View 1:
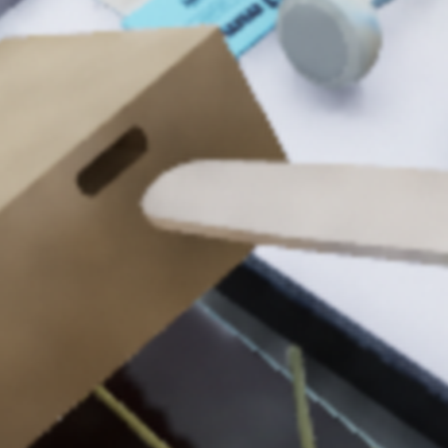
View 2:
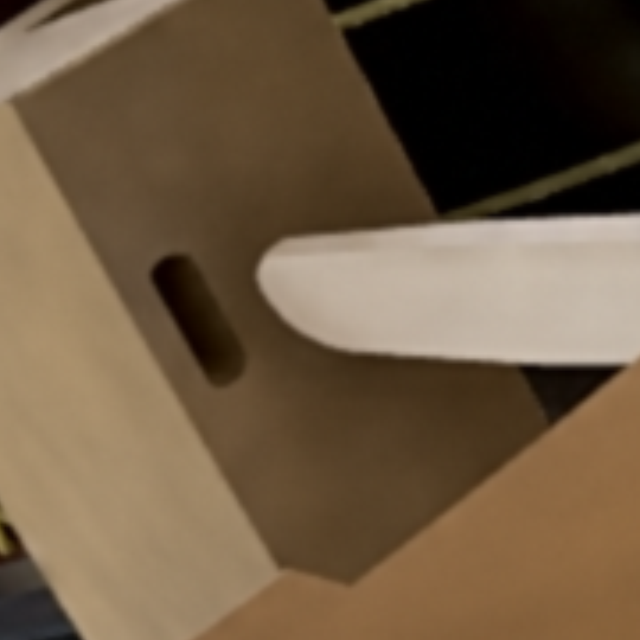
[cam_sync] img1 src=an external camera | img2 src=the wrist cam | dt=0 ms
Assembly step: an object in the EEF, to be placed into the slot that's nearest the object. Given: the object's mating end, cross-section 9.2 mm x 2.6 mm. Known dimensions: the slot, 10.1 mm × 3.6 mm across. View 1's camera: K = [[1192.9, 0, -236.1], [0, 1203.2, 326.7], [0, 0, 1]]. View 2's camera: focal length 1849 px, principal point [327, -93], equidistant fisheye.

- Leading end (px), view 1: [154, 193]
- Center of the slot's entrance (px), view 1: [112, 162]
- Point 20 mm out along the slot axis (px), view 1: [225, 176]
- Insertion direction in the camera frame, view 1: [-0.28, -0.20, 0.94]
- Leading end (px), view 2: [281, 293]
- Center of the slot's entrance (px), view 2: [200, 319]
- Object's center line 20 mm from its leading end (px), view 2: [439, 291]
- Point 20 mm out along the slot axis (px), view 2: [355, 315]
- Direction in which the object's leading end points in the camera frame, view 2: [-0.47, 0.19, 0.86]
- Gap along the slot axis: 5.7 mm
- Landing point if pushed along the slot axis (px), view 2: [240, 295]
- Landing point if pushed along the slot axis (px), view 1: [125, 188]
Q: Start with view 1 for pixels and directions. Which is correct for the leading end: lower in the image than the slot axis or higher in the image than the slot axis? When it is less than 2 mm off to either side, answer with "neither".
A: Lower
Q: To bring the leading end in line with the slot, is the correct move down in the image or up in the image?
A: Up
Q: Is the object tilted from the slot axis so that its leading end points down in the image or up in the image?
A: Down
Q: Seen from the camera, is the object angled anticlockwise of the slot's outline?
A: Yes
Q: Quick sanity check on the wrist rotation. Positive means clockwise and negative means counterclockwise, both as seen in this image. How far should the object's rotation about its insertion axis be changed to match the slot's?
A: 9°
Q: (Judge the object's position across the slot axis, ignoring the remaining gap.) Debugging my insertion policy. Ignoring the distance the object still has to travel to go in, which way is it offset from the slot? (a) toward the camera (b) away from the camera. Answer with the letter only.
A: b
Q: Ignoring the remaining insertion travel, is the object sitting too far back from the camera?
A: Yes.
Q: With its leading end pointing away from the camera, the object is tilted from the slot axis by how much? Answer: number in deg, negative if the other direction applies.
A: 2
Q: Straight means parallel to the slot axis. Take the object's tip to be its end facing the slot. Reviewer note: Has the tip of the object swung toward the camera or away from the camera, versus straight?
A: The tip has swung 2° away from the camera.
